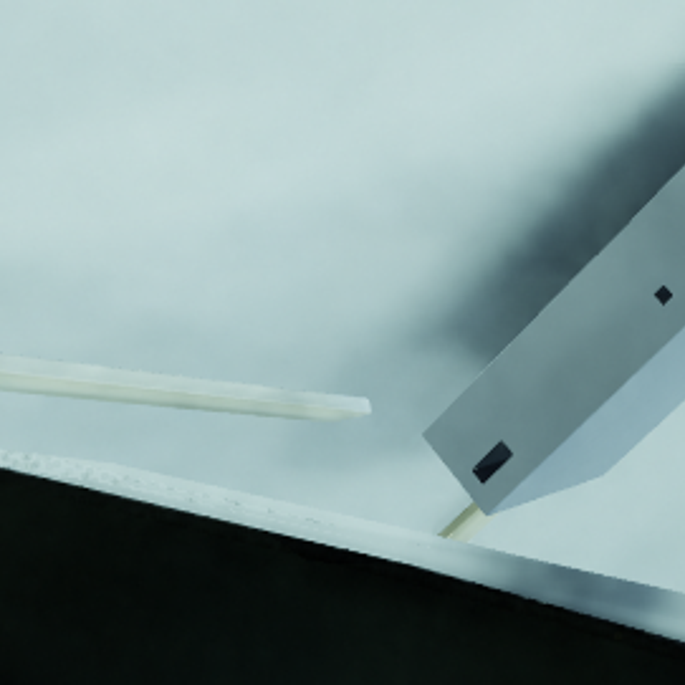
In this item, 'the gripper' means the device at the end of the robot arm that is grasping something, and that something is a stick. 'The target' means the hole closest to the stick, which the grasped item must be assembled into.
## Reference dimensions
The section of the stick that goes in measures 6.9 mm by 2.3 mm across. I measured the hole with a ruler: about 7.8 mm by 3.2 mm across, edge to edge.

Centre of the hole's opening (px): x=492, y=462
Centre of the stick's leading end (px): x=350, y=410
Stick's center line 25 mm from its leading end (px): x=263, y=400
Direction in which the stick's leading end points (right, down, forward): [0.50, 0.02, 0.87]
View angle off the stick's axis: 28 degrees
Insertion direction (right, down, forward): [0.57, -0.15, 0.81]
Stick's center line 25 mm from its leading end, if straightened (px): x=248, y=433

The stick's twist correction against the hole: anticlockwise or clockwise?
The twist correction is anticlockwise.

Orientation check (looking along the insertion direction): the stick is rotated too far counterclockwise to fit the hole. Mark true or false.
False

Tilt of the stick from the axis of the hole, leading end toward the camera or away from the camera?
Away

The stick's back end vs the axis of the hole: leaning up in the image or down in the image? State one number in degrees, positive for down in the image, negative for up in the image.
-8

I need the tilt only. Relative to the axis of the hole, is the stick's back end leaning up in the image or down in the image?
Up
